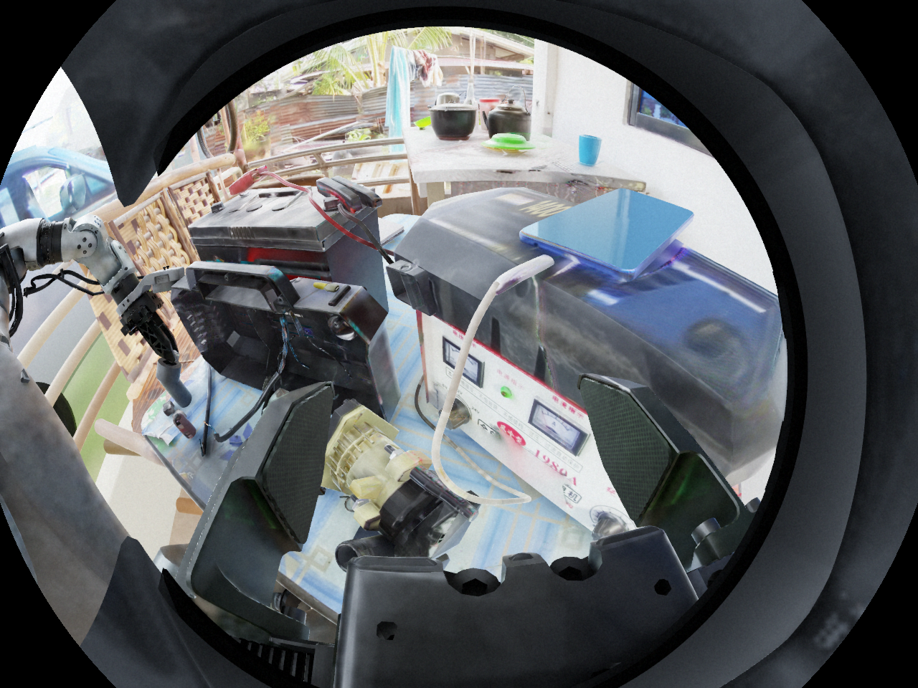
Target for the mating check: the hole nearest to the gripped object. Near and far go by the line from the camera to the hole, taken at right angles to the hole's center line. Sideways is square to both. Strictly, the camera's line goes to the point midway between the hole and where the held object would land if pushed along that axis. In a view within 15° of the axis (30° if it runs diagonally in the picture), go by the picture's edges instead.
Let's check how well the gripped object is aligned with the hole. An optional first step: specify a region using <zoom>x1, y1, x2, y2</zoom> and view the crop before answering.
<zoom>130, 310, 230, 410</zoom>
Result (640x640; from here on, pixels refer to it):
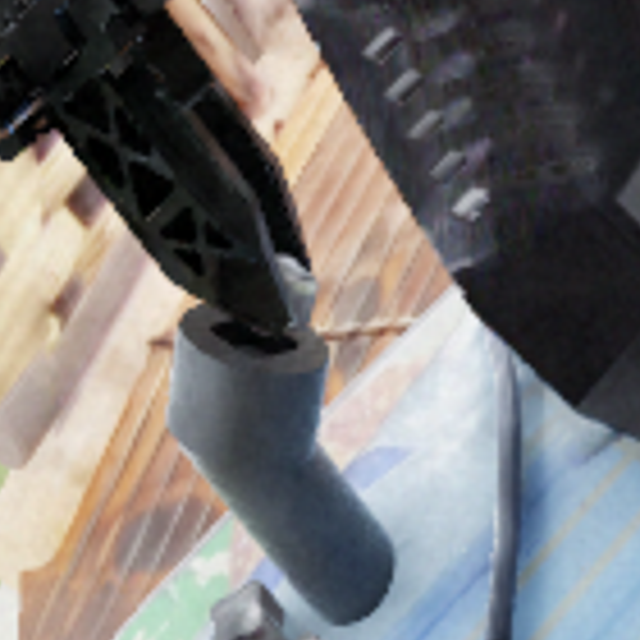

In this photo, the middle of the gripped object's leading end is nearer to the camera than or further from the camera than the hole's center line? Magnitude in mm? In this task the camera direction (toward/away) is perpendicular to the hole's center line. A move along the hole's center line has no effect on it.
Hard to tell from this view: probably between 0.0 mm and 12.0 mm further. I'd look again from closer, or from another side.

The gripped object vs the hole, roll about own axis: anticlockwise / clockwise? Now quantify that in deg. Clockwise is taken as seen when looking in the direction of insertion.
Can't tell exactly from this view: probably between 30 deg clockwise and 0 deg. A closer look or another angle would help.

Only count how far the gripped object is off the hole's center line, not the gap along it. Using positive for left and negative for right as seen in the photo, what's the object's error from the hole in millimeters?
-2.2 mm

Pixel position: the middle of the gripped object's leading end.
[266, 316]

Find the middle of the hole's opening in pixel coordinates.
[254, 336]

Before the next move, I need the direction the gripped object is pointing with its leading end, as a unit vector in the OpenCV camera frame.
[-0.43, 0.90, 0.04]

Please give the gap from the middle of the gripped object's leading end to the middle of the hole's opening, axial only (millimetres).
4.7

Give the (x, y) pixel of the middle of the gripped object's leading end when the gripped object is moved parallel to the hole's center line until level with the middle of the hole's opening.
[263, 335]
